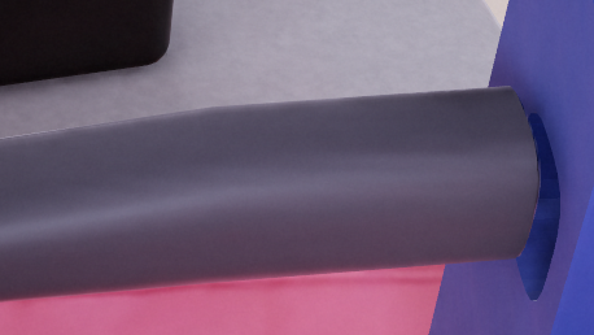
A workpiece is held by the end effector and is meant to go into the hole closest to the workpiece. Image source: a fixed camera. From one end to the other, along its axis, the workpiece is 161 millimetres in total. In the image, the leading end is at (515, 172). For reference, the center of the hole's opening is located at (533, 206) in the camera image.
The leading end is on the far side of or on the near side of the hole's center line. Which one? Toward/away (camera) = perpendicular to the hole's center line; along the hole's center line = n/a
near side
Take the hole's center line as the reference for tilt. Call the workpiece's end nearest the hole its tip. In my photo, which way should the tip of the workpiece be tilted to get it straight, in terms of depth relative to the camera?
Toward the camera
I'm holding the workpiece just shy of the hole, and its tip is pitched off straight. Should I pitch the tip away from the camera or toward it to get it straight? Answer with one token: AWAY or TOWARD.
TOWARD
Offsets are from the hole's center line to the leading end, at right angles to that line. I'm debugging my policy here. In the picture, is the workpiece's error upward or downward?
Upward
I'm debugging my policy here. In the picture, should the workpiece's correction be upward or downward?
Downward
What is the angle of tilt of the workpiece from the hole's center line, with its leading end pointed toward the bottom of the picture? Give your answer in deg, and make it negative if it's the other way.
-2.0
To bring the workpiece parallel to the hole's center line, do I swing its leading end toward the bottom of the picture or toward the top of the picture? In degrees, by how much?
down, 2.0 degrees
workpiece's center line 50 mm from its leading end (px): (186, 195)
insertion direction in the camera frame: [0.97, -0.03, 0.24]
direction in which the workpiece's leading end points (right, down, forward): [0.96, -0.06, 0.29]
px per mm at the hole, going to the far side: 1.8
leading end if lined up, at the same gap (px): (510, 207)
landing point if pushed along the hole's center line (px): (539, 171)
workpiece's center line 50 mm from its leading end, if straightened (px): (183, 183)
